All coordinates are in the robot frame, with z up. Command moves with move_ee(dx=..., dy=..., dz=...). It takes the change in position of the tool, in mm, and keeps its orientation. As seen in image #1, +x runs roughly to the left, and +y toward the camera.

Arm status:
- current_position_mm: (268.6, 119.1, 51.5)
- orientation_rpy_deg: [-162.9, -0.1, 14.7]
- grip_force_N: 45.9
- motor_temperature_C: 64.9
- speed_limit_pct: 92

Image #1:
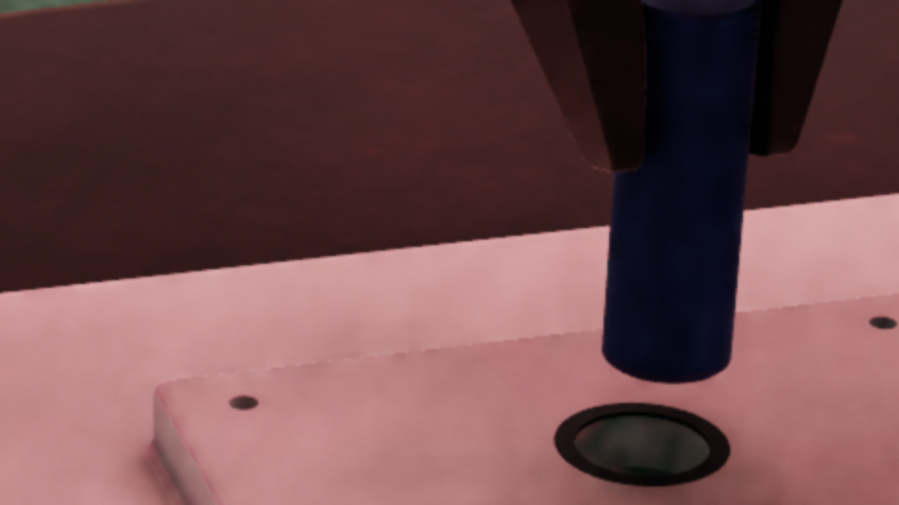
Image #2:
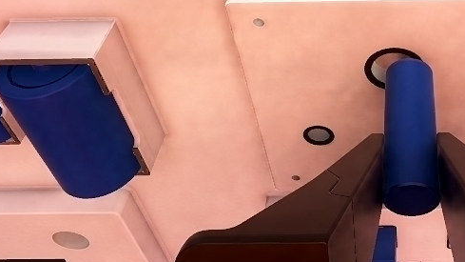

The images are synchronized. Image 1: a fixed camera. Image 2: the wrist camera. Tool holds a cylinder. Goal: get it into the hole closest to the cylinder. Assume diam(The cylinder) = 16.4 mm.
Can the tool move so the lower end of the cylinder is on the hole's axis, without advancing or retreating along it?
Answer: move_ee(dx=3.5, dy=7.6, dz=0.0)

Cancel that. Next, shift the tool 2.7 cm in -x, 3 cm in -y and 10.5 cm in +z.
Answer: move_ee(dx=-27.0, dy=-30.0, dz=105.0)
